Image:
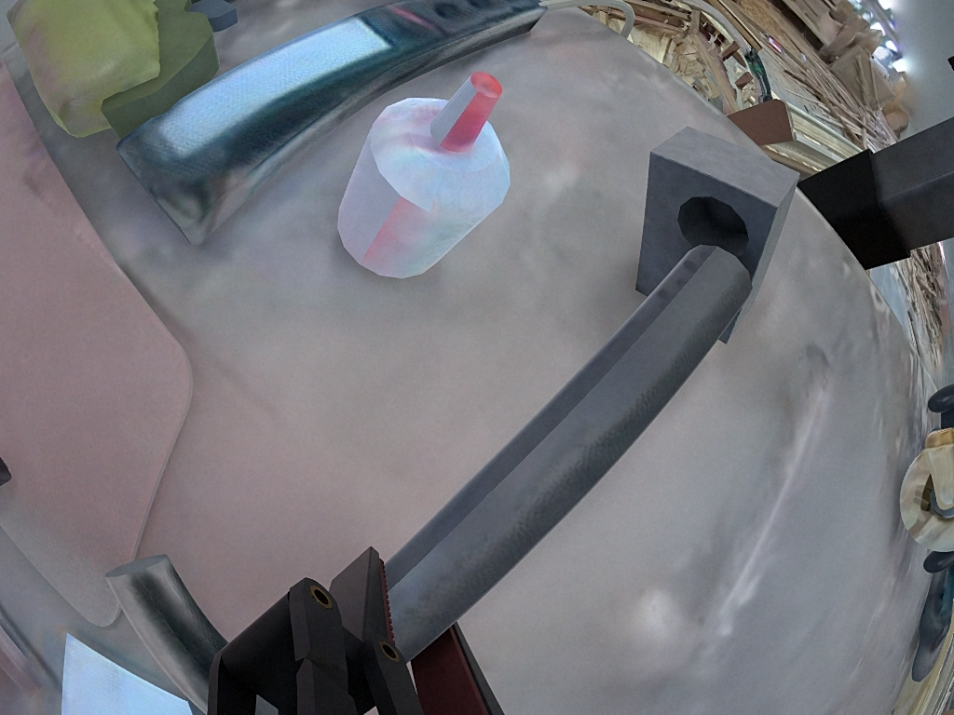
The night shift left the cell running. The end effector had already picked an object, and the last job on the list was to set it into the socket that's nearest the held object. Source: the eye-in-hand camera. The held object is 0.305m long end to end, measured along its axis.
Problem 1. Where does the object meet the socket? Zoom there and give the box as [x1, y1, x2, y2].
[530, 140, 910, 520]
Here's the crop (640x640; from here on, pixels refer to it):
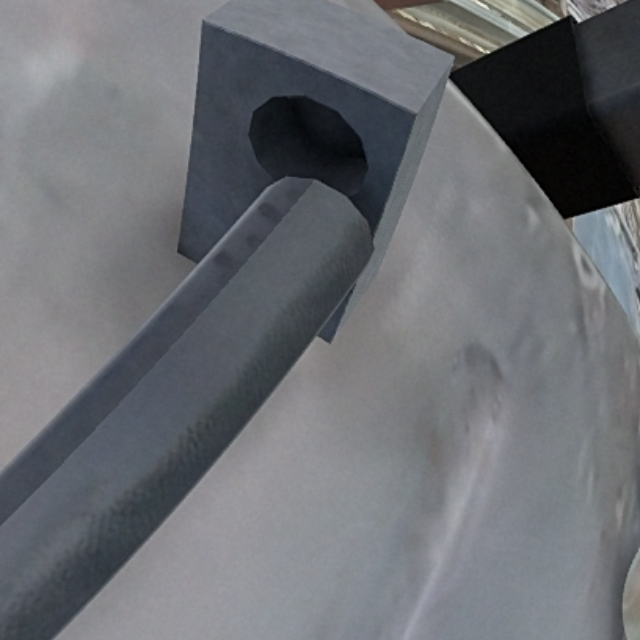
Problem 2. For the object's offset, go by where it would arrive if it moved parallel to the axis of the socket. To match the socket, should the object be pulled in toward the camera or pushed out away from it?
Pulled in
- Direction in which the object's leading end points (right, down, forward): [0.71, -0.66, 0.23]
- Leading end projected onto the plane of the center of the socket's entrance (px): (335, 203)
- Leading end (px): (317, 226)
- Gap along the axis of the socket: 14 mm
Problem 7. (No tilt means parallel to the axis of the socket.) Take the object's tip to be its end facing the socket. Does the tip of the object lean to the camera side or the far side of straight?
It leans to the camera side, by 5°.
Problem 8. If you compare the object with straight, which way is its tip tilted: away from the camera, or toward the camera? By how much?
Toward the camera, 5 degrees
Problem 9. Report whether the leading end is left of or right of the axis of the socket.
Right
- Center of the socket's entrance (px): (306, 150)
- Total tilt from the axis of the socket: 5 degrees
